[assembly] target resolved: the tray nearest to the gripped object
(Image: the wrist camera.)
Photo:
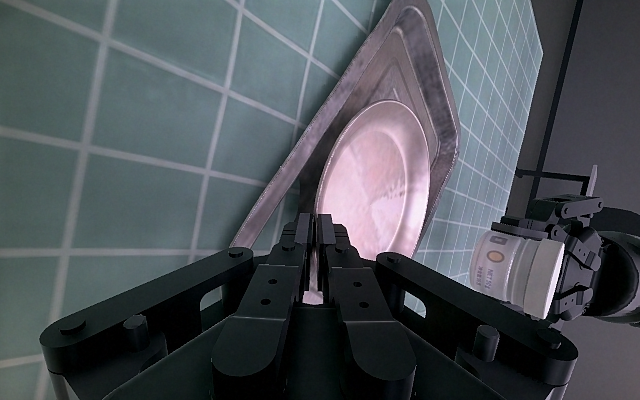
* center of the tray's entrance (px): (385, 193)
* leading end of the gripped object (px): (369, 204)
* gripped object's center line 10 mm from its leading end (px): (382, 207)
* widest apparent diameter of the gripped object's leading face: 160 px
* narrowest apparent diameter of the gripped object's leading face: 86 px
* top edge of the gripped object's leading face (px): (386, 127)
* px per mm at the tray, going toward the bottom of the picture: 1.3
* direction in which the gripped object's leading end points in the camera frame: [-0.74, -0.18, 0.65]
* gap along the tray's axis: 3.8 mm
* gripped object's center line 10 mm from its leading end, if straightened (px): (381, 207)
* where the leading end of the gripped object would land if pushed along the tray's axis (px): (365, 203)
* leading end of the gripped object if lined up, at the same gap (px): (389, 194)

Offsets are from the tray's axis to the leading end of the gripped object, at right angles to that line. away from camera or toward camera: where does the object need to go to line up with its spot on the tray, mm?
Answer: away from camera, 23.8 mm

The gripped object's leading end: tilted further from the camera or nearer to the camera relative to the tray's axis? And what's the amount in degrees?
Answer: nearer, 1°

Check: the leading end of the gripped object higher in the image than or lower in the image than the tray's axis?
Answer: lower

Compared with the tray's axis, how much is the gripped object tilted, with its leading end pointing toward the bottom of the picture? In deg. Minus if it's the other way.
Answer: 1
